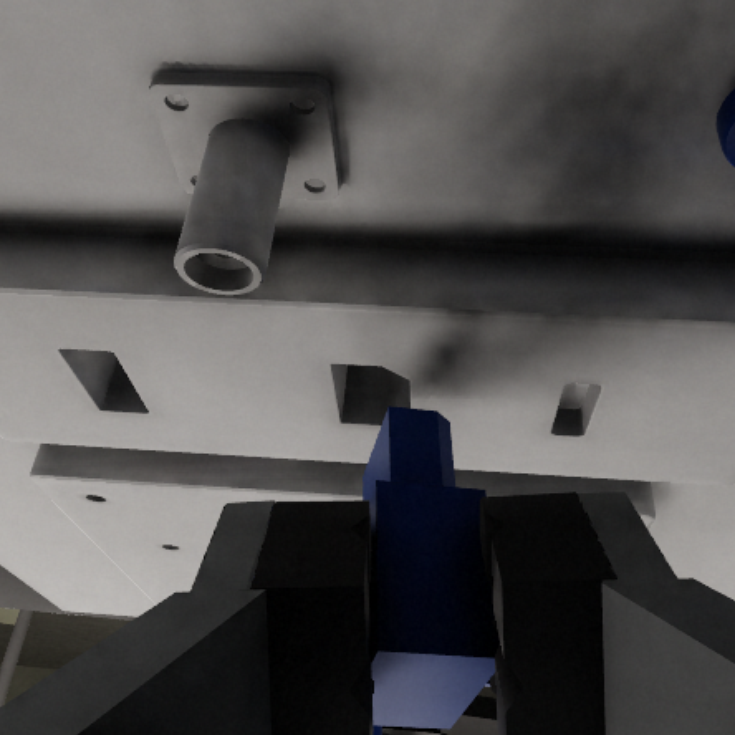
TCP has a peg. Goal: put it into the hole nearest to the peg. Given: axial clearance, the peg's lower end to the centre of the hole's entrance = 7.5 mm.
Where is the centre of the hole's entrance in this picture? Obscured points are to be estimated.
(373, 397)

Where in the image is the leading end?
(406, 445)

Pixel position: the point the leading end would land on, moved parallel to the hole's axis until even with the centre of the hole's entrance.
(409, 388)

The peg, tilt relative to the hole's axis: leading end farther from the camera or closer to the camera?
Farther

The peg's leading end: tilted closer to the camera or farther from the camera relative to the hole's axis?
Farther

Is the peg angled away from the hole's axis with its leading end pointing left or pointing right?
Left

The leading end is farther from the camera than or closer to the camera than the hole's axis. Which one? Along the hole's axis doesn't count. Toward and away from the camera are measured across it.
Closer
